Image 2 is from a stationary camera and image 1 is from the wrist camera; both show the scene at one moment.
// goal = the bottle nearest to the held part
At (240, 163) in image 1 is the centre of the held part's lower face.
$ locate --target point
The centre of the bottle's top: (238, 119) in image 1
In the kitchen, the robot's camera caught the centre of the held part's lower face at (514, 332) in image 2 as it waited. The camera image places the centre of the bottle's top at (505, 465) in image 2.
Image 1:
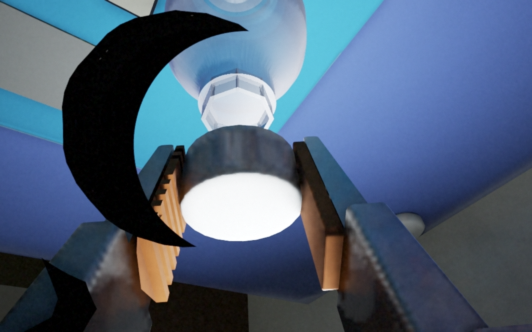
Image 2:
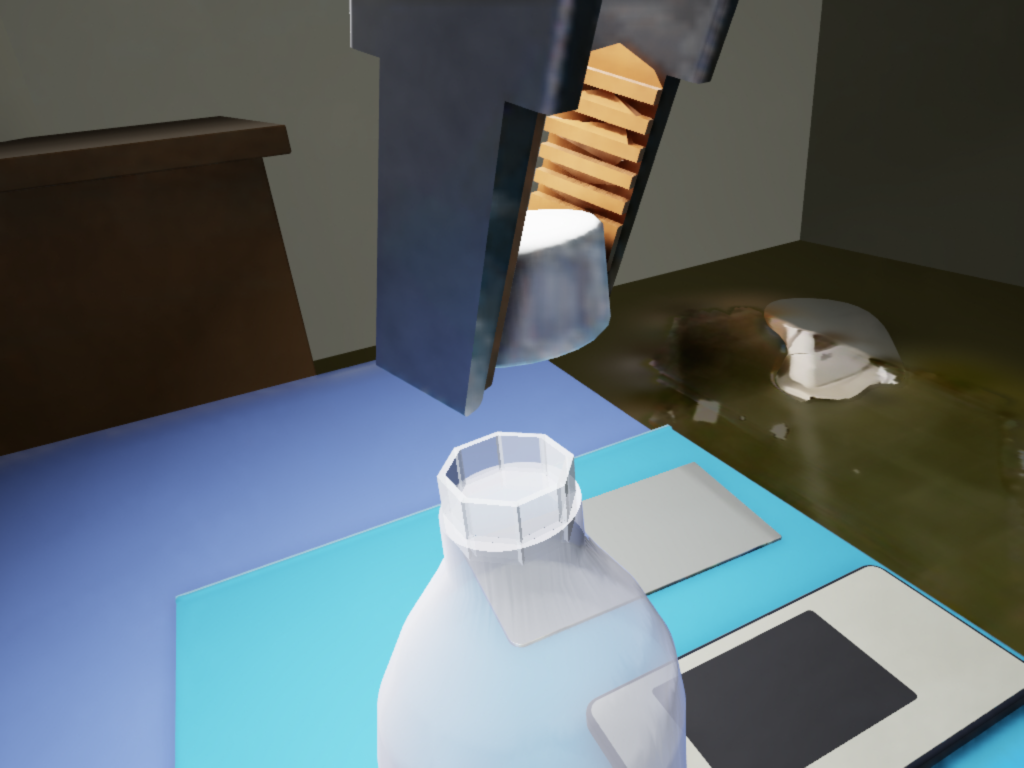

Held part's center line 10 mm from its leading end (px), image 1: (241, 192)
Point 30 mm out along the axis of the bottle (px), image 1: (239, 185)
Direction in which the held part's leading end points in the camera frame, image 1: [-0.08, -0.75, 0.65]
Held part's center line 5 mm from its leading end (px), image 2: (509, 301)
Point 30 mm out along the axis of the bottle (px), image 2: (486, 305)
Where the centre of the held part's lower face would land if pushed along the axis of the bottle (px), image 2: (528, 473)
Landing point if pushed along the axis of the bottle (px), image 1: (239, 106)
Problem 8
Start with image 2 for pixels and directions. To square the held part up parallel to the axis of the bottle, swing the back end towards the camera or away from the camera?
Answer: Towards
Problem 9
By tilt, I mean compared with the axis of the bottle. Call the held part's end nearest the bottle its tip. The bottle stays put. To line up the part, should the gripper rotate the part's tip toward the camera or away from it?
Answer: Rotate the tip 2° away from the camera.
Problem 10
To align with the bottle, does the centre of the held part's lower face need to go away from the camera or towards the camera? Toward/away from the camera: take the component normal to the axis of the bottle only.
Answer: Away
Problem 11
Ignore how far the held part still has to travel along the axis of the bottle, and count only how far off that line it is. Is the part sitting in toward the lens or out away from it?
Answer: in
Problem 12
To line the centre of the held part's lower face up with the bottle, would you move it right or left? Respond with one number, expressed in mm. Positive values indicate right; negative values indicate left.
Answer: -3.8
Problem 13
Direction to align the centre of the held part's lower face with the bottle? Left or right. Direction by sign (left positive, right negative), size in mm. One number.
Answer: 3.8
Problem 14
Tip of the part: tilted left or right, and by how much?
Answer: Right by 2°
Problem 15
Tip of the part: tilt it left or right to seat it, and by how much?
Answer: Left by 2°
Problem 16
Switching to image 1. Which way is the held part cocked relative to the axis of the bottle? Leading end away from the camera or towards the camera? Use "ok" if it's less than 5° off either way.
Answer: ok
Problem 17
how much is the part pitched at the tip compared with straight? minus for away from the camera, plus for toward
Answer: +3°
